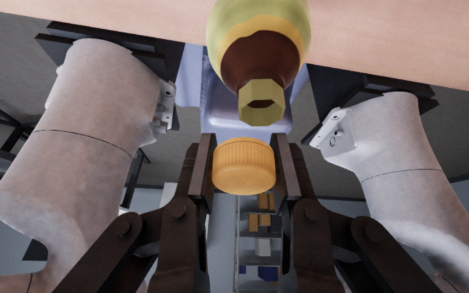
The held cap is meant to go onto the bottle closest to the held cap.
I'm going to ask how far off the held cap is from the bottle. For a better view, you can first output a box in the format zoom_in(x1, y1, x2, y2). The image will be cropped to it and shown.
zoom_in(180, 50, 330, 200)
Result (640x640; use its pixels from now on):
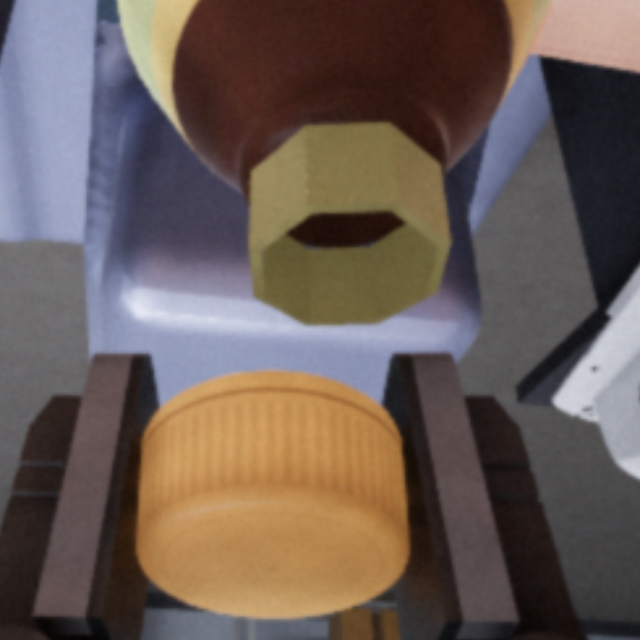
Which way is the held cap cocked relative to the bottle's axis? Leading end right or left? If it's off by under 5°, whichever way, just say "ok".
ok
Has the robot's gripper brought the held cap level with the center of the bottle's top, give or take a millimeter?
no
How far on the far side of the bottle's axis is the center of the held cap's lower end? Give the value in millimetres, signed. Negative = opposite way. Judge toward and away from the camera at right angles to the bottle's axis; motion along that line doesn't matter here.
6.8
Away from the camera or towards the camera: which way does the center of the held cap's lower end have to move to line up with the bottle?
towards
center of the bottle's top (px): [346, 271]
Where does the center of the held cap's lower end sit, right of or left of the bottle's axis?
left
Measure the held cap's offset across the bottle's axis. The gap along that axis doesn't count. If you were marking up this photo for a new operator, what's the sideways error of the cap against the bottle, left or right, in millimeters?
Left, 9.9 mm
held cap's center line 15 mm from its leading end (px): [270, 557]
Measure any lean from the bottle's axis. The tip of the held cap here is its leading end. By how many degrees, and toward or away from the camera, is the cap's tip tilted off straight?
11 degrees, away from the camera.
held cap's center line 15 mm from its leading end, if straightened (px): [270, 566]
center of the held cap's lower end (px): [270, 449]
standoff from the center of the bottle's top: 21.9 mm
